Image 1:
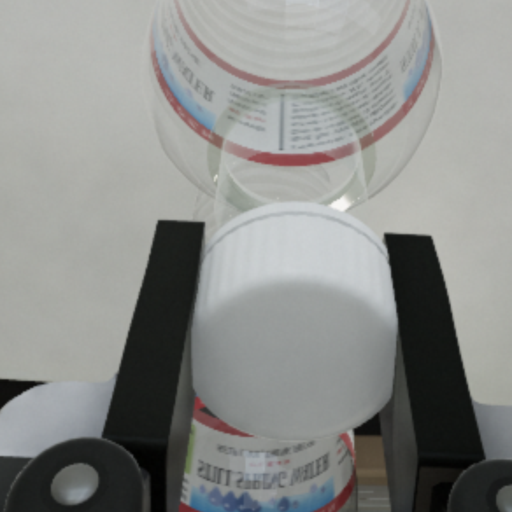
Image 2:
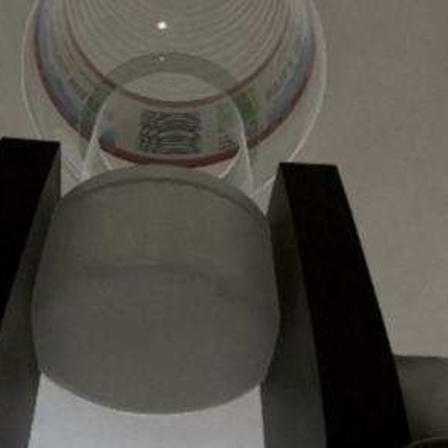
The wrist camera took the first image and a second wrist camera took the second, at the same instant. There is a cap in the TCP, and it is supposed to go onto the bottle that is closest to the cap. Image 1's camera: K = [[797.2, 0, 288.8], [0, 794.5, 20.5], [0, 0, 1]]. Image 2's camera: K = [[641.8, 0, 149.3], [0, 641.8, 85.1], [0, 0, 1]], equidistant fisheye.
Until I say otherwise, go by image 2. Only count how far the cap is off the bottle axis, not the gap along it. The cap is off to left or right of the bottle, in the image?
Left
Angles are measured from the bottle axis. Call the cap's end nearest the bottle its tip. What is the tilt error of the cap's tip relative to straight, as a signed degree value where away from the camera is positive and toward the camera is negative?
-5°
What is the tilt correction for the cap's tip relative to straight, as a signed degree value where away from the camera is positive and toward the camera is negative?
+5°
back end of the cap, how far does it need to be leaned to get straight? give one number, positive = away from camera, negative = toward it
-5°
